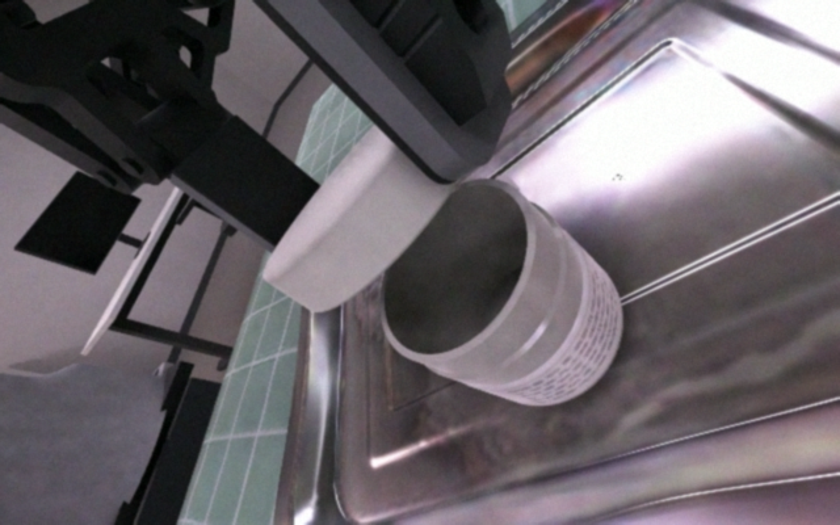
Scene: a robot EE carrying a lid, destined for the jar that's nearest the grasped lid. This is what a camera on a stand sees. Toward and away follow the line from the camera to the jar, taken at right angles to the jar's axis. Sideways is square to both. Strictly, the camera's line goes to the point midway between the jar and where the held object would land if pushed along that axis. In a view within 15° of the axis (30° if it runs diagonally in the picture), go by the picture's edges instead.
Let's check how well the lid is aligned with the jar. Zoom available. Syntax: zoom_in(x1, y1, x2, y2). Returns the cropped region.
zoom_in(220, 40, 610, 430)
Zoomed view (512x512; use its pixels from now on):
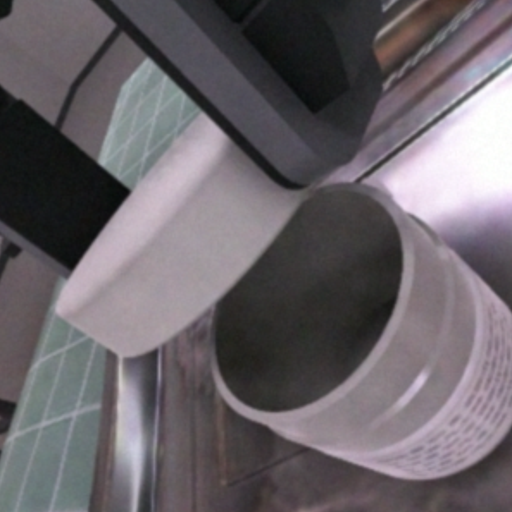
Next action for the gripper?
Swing the lid's back end 7° down in the image and 13° towards the camera, pivoting on its leading end. Move the lid 2.9 mm down in the image and 6.9 mm towards the camera. Then guide it straight on.
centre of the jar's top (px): (294, 293)
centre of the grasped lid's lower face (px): (216, 222)
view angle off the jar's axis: 50°
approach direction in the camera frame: [0.69, 0.41, 0.59]
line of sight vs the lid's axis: 76°
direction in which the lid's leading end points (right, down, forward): [0.70, 0.59, 0.40]
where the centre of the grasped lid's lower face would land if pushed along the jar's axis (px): (283, 267)
